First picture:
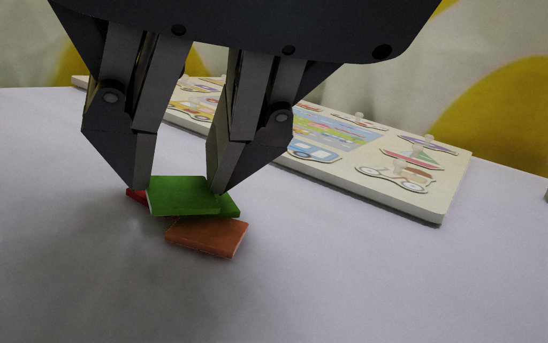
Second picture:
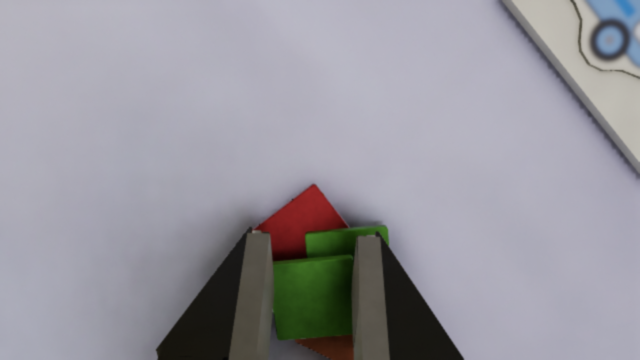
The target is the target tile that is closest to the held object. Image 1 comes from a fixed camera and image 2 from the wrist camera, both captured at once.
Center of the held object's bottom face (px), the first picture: [180, 197]
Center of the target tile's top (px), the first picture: [203, 197]
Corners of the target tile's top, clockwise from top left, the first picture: [167, 183], [224, 186], [241, 211], [178, 211]
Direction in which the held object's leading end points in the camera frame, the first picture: [-0.21, 0.88, 0.42]
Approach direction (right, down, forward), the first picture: [-0.21, 0.92, 0.32]
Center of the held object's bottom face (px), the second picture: [314, 295]
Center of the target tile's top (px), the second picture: [349, 270]
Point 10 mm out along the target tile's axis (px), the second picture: [351, 282]
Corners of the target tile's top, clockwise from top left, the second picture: [304, 233], [388, 226], [393, 305], [311, 312]
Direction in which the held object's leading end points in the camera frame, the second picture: [0.01, -0.27, 0.96]
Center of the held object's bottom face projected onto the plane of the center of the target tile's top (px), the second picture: [314, 292]
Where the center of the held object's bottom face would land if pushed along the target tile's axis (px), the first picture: [179, 203]
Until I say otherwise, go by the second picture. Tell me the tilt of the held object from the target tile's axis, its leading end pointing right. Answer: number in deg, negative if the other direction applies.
+2
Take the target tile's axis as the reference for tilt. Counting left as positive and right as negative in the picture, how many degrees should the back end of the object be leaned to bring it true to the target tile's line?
-2°
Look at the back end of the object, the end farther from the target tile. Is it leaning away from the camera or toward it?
Away
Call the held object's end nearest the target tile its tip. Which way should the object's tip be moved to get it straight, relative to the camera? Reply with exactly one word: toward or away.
away
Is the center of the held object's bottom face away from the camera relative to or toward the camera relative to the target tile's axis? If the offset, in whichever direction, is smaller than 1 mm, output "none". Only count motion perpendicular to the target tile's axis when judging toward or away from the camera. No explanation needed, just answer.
Away
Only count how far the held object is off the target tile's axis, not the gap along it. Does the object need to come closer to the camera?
Yes.
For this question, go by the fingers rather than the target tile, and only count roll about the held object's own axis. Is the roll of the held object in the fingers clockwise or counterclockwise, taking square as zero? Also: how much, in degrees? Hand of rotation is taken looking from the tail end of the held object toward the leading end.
Counterclockwise, 7 deg
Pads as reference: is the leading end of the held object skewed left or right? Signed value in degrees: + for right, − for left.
0
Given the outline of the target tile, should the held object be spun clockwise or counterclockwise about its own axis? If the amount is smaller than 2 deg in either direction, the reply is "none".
none
